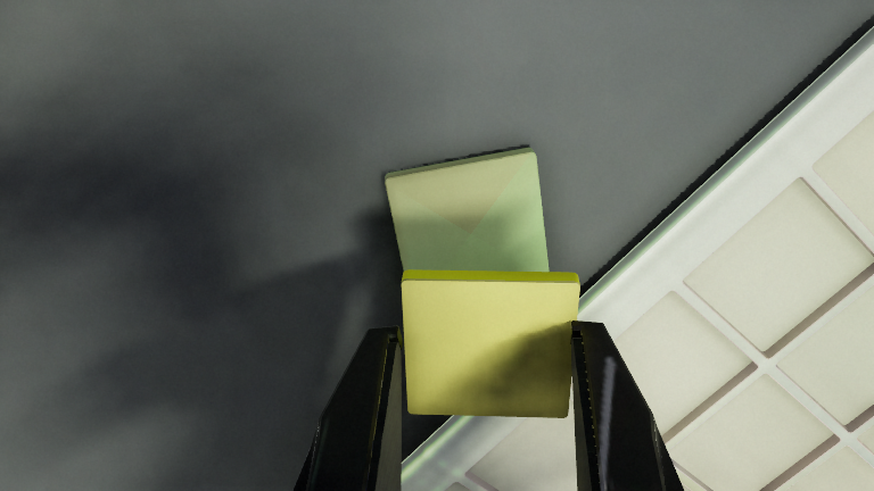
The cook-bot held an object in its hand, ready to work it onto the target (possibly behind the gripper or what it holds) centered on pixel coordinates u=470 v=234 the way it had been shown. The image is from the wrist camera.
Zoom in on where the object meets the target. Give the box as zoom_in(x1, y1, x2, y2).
zoom_in(180, 0, 670, 490)
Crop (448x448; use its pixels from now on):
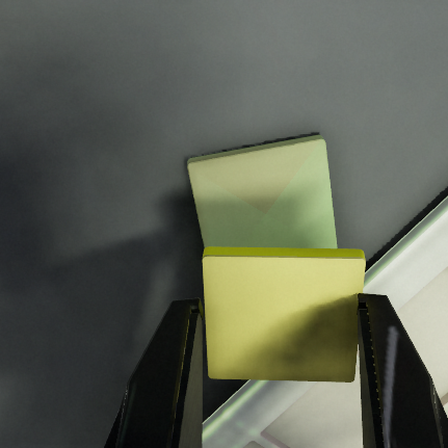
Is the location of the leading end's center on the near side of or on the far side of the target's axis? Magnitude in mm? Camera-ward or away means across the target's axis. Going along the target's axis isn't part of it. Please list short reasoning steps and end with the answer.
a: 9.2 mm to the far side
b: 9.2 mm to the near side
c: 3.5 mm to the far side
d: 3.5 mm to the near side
Leading end at [282, 311], target at [265, 214]
Gap along the axis ≈ 20.8 mm
Pushed straight on, it lands at [268, 255]
Its miss has a component of 40.9 px to the far side
Scale that way ≈ 4.43 px/mm
Offset = 40.9 / 4.43 = 9.2 mm
So: a
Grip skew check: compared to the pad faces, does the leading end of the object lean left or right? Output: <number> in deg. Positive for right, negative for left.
0
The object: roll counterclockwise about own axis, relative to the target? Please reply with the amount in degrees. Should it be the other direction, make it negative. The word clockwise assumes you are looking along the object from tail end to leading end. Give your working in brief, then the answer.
Across its leading end, its midline runs from [206, 310] to [358, 313]
Matched to the target, that would run from [207, 318] to [358, 304]
So it's rolled about 8° clockwise
So: -8
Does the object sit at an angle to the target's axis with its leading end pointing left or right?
right
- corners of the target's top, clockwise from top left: [185, 163], [325, 137], [339, 260], [211, 283]
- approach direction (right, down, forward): [-0.07, -0.43, 0.90]
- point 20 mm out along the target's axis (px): [279, 262]
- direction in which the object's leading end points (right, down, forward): [0.06, -0.50, 0.87]
